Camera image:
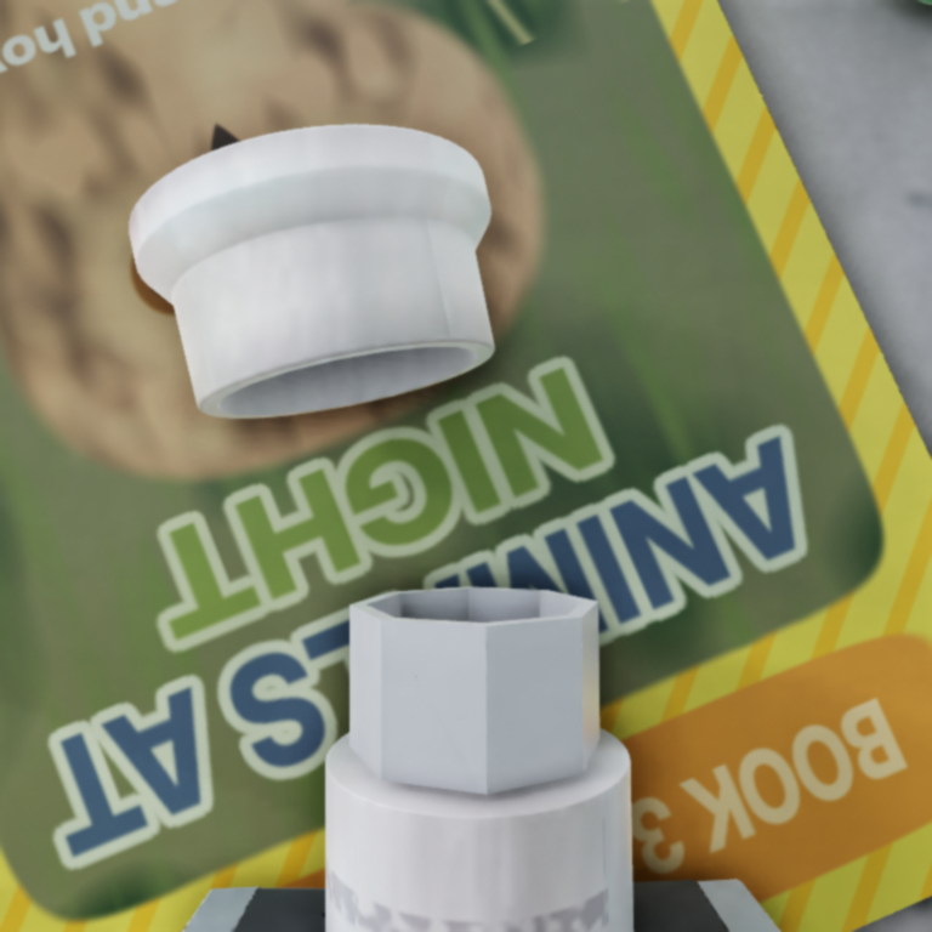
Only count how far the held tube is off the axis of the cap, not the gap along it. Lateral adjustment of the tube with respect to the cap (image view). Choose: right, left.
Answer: Left
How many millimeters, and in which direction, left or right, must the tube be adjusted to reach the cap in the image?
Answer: 7 mm, left
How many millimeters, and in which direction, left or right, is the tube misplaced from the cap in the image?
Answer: 7 mm, right
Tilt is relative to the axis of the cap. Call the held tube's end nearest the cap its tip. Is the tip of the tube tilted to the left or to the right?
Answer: The tip is tilted to the right.
